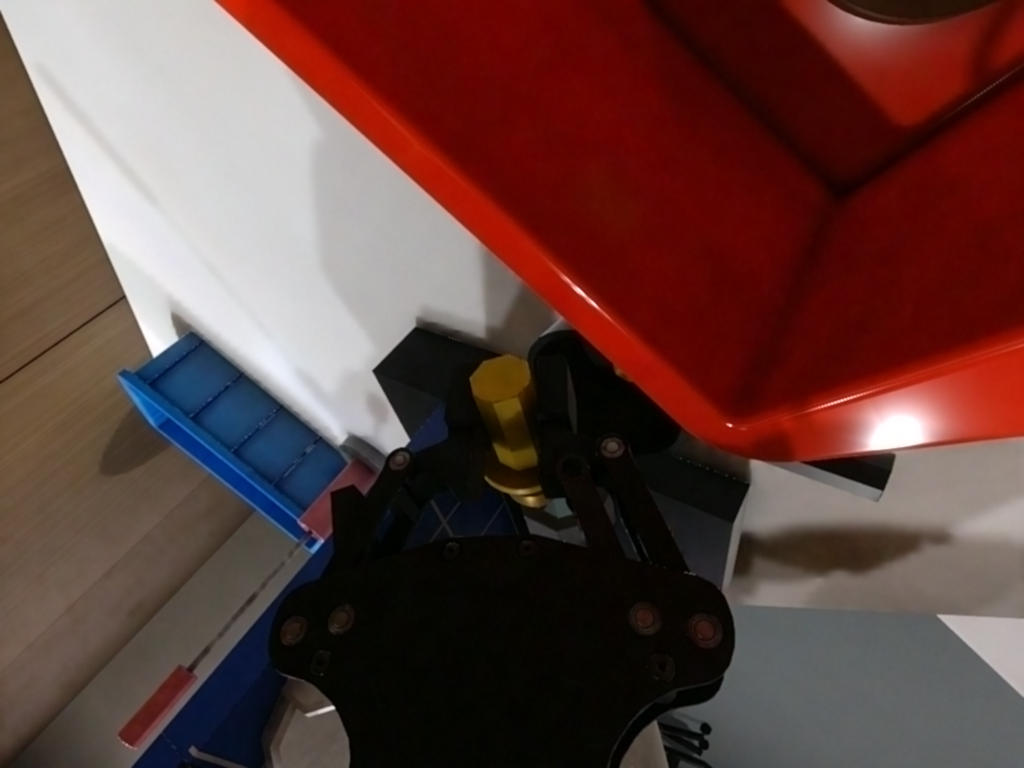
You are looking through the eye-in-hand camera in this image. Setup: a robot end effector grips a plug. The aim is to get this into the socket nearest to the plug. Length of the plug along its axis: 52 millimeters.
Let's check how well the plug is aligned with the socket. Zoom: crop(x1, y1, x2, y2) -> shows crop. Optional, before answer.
crop(430, 350, 700, 620)
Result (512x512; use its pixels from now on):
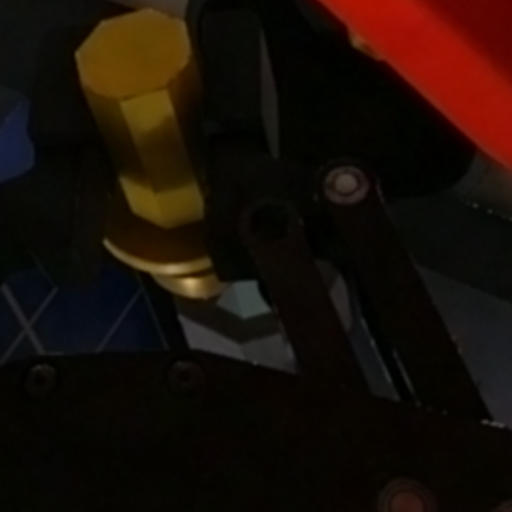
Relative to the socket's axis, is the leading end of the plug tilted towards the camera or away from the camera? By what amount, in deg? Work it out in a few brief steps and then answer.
Leading end at (203, 258)
50 mm back along its center line: (136, 62)
If it were straight, that would be at (141, 56)
The difference has a component of 3.8 px towards the camera
At about 5.39 px/mm, that's 3.8 / 5.39 = 0.7 mm
Its back end leans asin(0.7 / 50) = 1° that way, so its leading end points away from the camera
Answer: away, 1°
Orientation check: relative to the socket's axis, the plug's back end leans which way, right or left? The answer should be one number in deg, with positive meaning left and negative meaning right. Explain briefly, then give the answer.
Leading end at (203, 258)
50 mm back along its center line: (136, 62)
If it were straight, that would be at (141, 56)
The difference has a component of 6.6 px left
At about 7.55 px/mm, that's 6.6 / 7.55 = 0.9 mm
Its back end leans asin(0.9 / 50) = 1° that way, so its leading end points right
Answer: 1
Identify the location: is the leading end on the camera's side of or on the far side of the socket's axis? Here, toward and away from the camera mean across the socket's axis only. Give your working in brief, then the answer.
Leading end at (203, 258), socket at (251, 260)
Gap along the axis ≈ 6.4 mm
Pushed straight in, it lands at (209, 278)
Its miss has a component of 6.4 px towards the camera
Scale that way ≈ 5.04 px/mm
Offset = 6.4 / 5.04 = 1.3 mm
Answer: camera's side
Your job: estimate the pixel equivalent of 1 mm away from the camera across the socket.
5.0
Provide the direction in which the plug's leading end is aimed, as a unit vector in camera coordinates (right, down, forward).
[0.21, 0.65, 0.73]
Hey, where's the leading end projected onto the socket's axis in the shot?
(246, 240)
